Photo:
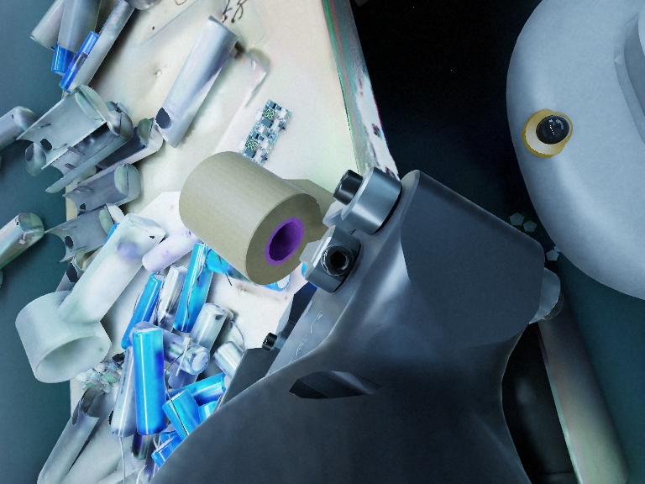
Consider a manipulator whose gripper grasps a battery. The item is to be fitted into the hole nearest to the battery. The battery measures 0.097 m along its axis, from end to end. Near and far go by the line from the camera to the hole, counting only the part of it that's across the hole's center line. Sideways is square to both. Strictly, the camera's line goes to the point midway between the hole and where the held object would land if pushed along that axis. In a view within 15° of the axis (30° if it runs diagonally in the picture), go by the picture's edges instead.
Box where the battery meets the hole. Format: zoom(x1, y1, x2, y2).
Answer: zoom(240, 190, 350, 300)
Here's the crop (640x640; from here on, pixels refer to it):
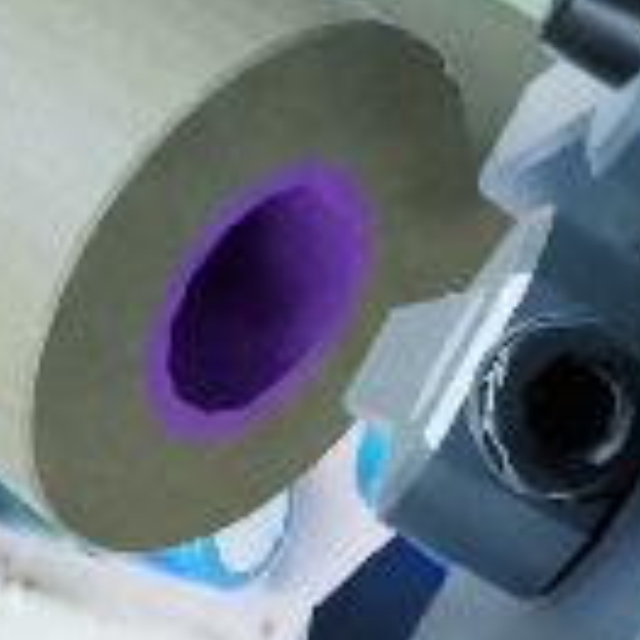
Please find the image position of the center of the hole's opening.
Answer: [266, 300]
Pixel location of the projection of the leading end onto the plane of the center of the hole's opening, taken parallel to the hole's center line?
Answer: [283, 307]
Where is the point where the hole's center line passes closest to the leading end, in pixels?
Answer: [410, 401]
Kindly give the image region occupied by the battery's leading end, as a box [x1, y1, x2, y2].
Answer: [346, 310, 502, 503]
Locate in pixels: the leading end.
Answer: [426, 407]
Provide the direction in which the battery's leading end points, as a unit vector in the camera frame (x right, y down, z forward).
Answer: [-0.74, -0.53, 0.42]
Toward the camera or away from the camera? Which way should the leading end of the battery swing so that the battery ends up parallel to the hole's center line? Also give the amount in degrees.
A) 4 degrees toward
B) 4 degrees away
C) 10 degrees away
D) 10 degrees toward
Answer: B
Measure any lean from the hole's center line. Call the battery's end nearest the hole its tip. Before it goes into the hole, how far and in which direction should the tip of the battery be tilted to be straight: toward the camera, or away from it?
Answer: 4° away from the camera
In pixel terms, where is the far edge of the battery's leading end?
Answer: [464, 433]
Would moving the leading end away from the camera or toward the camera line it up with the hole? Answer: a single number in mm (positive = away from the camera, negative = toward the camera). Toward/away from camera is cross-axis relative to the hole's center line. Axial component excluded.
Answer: -3
